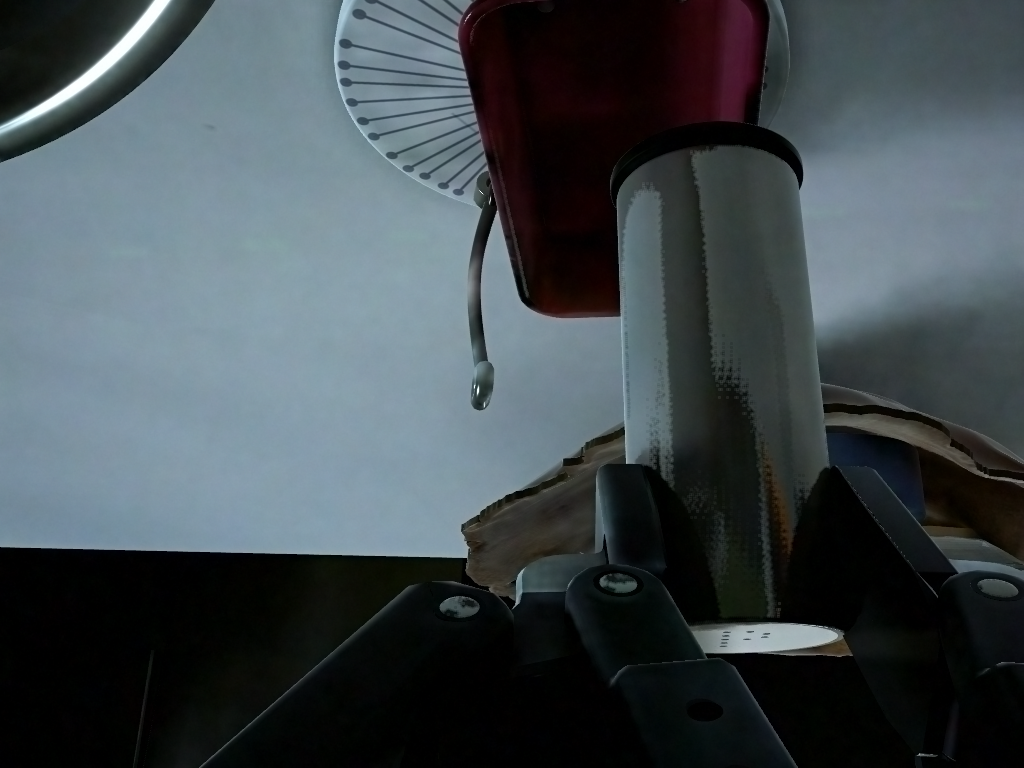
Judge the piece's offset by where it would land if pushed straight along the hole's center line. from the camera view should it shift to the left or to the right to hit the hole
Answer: to the left
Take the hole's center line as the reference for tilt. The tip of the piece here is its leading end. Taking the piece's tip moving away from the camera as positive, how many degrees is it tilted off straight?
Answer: -4°
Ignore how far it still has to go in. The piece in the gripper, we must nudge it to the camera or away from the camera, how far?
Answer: Away from the camera, 11.3 mm.
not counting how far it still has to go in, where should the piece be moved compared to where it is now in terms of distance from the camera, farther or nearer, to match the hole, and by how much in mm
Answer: farther, 11.3 mm
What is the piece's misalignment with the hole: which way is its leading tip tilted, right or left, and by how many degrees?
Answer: Left, 2 degrees
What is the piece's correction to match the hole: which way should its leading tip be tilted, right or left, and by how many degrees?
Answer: Right, 2 degrees
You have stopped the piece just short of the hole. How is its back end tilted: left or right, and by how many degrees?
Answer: Right, 2°
